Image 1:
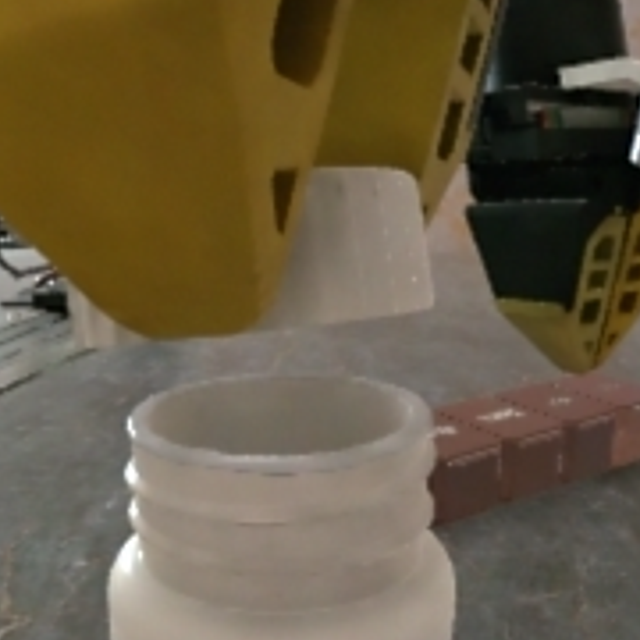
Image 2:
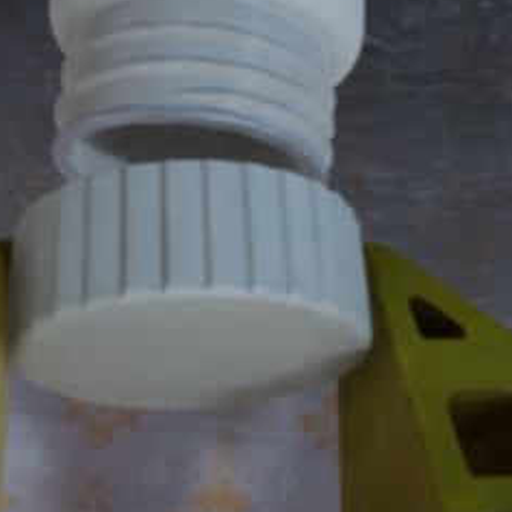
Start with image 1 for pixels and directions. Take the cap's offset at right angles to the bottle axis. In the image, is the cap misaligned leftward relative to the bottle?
Yes

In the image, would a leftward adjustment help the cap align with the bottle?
No

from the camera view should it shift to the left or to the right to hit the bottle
to the right

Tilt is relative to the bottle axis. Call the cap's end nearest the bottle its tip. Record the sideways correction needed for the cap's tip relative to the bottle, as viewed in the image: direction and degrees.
Left, 4°

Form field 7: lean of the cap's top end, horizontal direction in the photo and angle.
Left, 4°

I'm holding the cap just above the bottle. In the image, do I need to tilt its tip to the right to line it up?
No

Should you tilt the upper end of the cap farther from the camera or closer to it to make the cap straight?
closer

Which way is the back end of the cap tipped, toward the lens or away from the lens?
Away from the lens

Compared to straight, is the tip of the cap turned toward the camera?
Yes

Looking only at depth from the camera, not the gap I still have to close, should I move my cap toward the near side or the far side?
Toward the near side.

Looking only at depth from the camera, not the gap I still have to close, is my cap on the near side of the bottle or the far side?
It's on the far side.

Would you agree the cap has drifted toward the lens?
No
